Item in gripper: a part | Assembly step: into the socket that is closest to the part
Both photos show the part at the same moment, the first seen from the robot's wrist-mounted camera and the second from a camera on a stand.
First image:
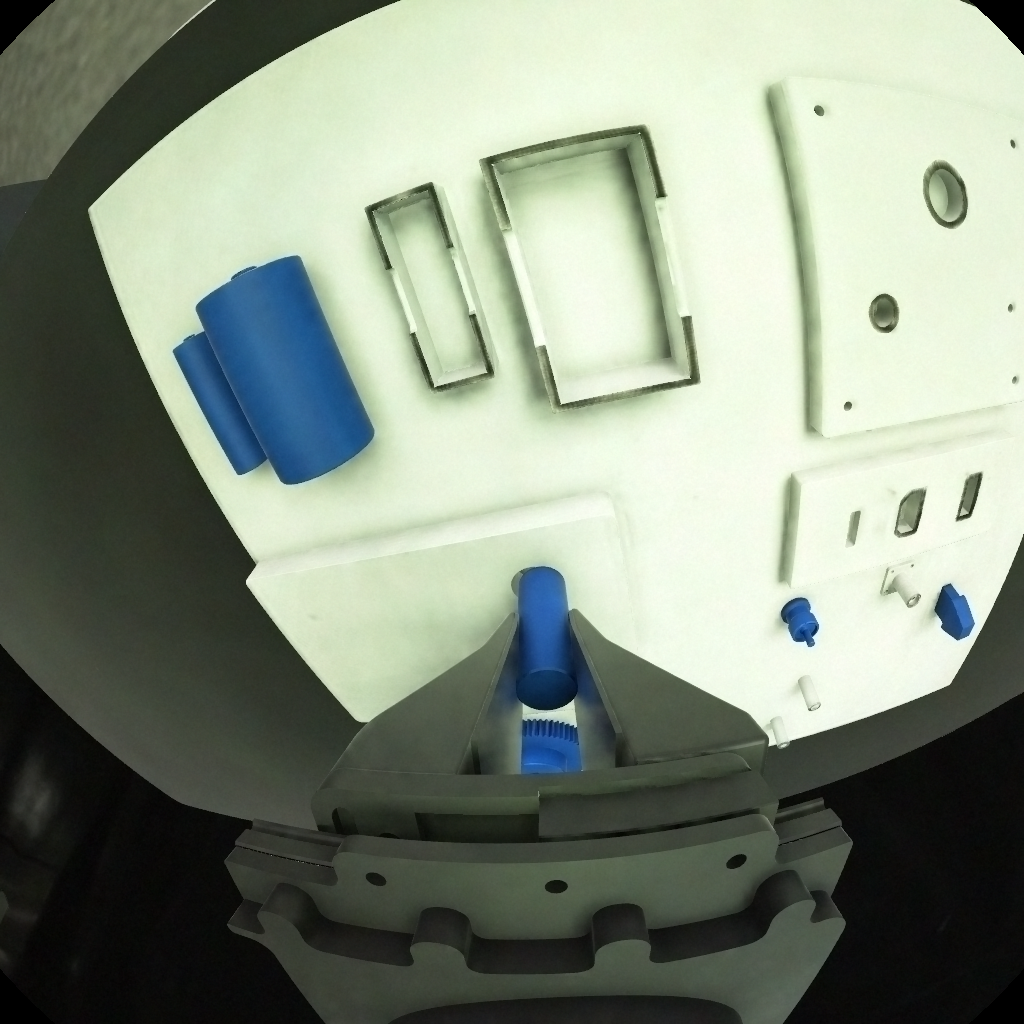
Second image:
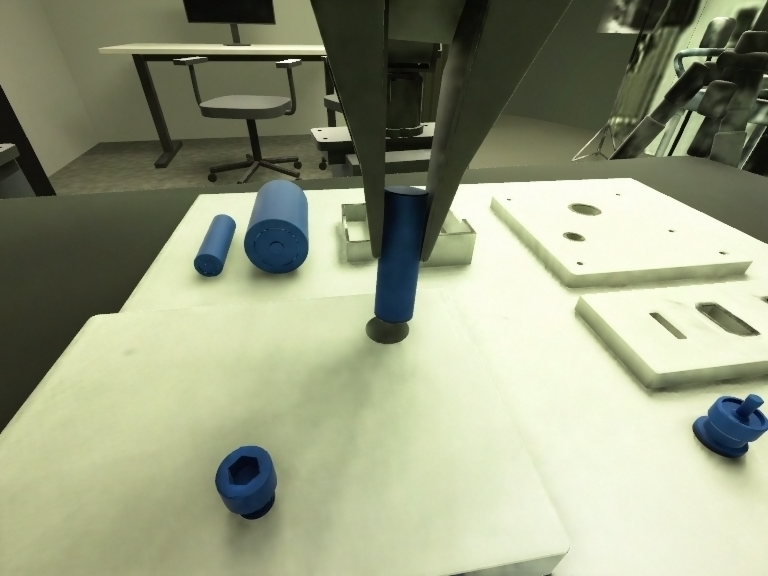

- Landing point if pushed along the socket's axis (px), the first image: [542, 577]

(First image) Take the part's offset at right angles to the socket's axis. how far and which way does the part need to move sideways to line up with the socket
2.0 mm left

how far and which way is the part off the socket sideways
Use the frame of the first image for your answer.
2.0 mm right
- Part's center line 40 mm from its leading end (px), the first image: [545, 666]

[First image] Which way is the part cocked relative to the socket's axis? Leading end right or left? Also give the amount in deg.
Left, 2°
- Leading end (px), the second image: [393, 314]

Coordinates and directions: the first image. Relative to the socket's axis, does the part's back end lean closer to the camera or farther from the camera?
Closer

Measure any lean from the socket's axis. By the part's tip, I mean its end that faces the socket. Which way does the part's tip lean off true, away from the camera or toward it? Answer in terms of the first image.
Away
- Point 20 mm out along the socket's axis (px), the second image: [388, 287]
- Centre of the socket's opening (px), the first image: [536, 586]
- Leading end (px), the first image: [542, 585]
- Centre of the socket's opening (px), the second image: [387, 328]
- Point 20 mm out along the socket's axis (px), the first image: [534, 629]
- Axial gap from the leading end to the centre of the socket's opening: 4.2 mm
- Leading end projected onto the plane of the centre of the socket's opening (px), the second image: [393, 322]
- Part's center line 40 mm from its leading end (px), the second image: [403, 216]

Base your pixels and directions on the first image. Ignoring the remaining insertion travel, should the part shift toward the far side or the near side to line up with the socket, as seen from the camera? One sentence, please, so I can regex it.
It should shift toward the far side.

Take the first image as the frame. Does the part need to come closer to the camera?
No.
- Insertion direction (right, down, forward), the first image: [0.07, -0.56, 0.83]
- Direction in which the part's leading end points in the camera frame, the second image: [-0.08, 0.90, 0.44]

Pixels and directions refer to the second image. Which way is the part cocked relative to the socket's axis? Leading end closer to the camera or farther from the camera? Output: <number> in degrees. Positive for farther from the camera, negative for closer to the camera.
-10
